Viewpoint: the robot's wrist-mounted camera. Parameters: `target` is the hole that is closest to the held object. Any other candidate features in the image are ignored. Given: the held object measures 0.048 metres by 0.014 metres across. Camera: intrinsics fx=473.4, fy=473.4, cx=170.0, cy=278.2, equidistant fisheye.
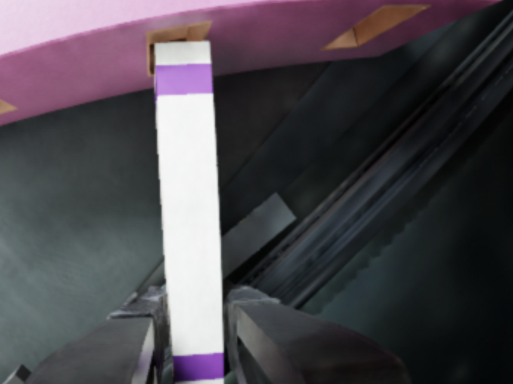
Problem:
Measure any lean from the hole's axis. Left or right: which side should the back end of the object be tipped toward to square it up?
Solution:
Right

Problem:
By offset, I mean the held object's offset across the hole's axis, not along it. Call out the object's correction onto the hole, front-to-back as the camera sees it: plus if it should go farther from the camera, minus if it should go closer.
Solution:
-2.8 mm

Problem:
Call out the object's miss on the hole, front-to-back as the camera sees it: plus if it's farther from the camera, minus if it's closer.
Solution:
+2.8 mm

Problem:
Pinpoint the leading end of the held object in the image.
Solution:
(177, 62)

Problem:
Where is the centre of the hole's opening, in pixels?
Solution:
(174, 53)

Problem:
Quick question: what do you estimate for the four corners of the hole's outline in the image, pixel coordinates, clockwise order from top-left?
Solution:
(149, 34), (208, 23), (192, 67), (150, 75)

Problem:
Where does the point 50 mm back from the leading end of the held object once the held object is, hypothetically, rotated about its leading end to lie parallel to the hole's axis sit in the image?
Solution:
(211, 222)

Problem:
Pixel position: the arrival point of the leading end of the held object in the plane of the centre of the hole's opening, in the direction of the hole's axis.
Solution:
(175, 55)
